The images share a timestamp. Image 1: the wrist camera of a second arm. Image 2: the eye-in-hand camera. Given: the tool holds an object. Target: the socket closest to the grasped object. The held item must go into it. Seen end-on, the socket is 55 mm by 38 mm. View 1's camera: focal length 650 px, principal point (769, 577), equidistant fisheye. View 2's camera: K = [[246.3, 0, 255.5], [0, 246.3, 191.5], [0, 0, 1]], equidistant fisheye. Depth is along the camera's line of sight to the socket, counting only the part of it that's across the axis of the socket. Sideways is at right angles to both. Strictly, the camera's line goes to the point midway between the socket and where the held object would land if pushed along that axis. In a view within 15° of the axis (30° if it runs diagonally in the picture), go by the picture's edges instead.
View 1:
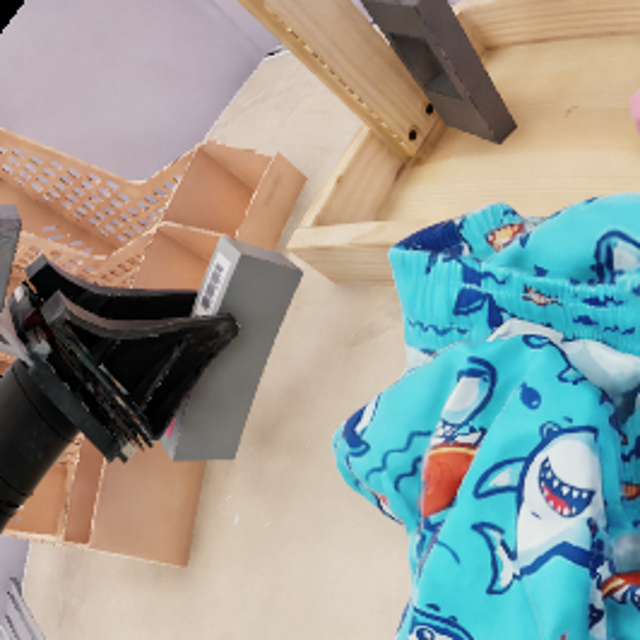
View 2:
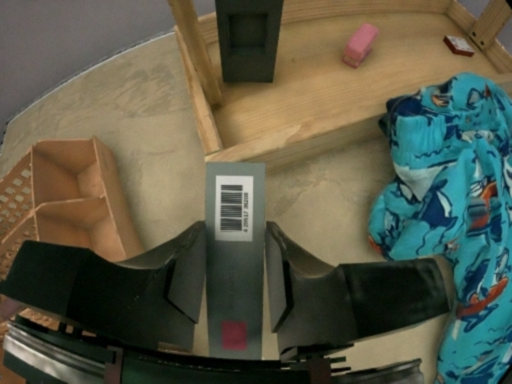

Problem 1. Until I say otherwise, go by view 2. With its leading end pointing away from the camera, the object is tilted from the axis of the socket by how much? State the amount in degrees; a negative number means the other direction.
-14
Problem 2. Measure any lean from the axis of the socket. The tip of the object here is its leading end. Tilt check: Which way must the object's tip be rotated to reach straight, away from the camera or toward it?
The tip must be rotated 14° away from the camera.
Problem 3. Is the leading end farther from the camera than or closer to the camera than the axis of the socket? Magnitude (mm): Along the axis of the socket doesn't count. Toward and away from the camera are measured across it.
1.7 mm farther
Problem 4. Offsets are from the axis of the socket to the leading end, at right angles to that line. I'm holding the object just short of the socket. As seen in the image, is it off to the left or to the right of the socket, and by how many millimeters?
To the left, 5.0 mm
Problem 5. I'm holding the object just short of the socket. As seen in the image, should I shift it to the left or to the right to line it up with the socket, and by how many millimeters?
To the right, 5.0 mm
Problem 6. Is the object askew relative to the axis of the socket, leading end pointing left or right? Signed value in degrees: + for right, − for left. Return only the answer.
1
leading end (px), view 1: (263, 253)
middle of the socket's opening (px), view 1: (425, 65)
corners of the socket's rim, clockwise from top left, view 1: (388, 33), (424, 40), (461, 99), (426, 88)
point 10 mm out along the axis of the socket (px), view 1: (413, 77)
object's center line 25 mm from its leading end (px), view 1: (245, 292)
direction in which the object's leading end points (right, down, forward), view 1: [0.56, -0.80, -0.21]
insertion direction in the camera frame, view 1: [0.56, -0.83, 0.03]
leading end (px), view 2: (237, 168)
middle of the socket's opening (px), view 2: (247, 35)
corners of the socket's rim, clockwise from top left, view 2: (226, 13), (268, 13), (265, 55), (229, 55)
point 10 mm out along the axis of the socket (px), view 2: (247, 41)
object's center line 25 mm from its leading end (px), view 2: (236, 206)
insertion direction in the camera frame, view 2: [-0.01, -0.95, 0.30]
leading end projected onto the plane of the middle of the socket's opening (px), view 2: (242, 36)
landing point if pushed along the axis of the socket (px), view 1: (421, 66)
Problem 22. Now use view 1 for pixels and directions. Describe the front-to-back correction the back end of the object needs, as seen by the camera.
Leaning toward the camera
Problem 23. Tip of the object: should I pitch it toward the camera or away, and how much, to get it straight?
Away, 9°
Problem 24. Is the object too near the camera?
No
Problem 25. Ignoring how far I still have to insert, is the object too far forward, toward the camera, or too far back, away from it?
It's too far back.
